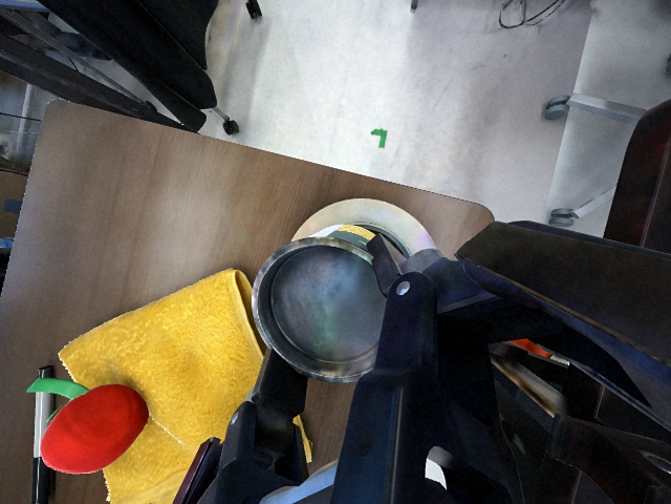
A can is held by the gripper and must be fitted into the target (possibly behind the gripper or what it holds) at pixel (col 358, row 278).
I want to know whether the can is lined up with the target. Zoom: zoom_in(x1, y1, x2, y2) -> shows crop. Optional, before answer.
zoom_in(250, 150, 490, 390)
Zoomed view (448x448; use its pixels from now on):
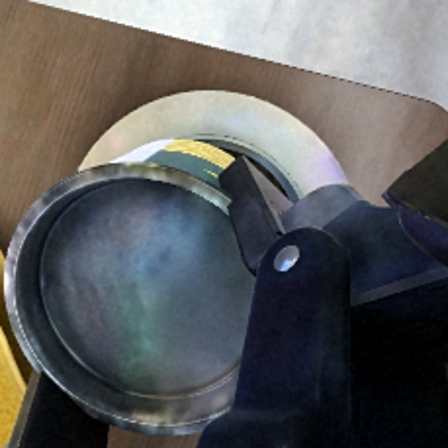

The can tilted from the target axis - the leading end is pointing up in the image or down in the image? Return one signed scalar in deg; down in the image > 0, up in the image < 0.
-13.8

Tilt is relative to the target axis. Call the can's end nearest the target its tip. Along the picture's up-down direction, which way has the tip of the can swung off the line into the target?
Upward

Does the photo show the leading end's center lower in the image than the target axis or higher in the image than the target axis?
Higher

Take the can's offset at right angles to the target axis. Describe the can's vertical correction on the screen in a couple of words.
Move it down

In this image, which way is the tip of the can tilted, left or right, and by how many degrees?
Right, 3.8 degrees

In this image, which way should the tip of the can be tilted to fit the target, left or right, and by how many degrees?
Left, 3.8 degrees

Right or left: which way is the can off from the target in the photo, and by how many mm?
Left, 8.5 mm

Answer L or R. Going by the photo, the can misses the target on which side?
L
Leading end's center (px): [178, 228]
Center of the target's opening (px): [203, 239]
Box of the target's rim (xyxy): [105, 138, 308, 341]
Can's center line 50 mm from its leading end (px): [144, 297]
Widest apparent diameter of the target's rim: 203 px
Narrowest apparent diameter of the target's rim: 199 px
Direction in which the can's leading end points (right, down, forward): [0.20, -0.24, 0.95]
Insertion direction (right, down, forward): [0.14, 0.00, 0.99]
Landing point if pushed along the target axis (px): [181, 225]
